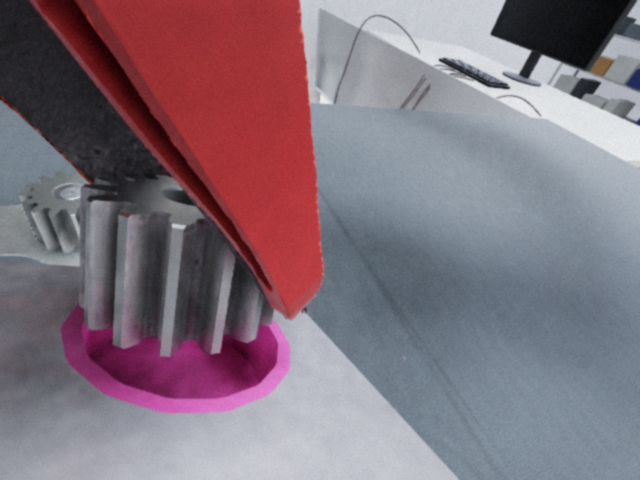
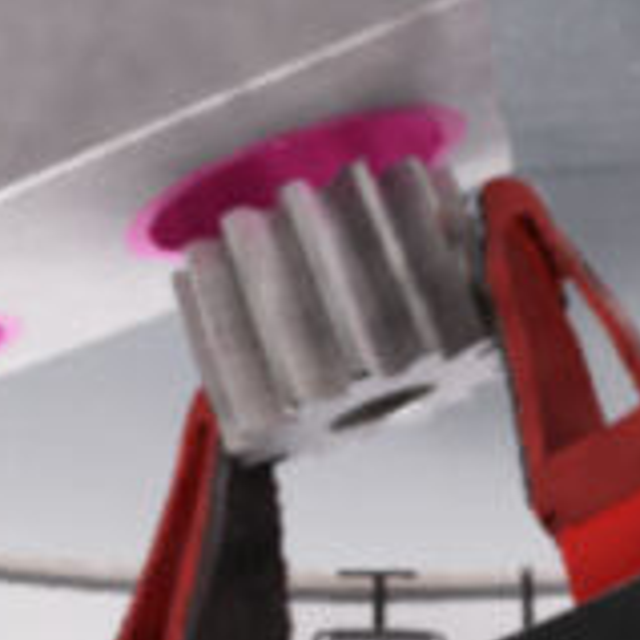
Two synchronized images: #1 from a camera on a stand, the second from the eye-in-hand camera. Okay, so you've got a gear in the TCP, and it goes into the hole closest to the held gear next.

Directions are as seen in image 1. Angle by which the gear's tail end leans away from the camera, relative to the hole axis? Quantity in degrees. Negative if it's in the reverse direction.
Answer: -1

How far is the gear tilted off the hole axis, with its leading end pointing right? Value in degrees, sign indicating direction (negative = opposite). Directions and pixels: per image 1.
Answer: 8

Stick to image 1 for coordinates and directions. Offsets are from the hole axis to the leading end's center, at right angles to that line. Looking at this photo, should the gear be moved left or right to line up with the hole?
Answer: It should be moved right.
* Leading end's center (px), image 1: [187, 300]
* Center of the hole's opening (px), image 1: [191, 330]
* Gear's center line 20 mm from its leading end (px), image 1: [196, 221]
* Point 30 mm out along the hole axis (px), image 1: [225, 219]
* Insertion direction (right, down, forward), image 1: [-0.34, 0.91, 0.23]
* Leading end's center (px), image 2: [317, 238]
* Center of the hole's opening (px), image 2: [298, 191]
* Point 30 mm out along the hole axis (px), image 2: [372, 388]
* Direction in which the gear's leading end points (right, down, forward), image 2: [-0.36, -0.81, 0.46]
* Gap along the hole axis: 8 mm
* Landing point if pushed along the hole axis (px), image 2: [297, 185]
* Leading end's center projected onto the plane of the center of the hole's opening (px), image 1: [179, 329]
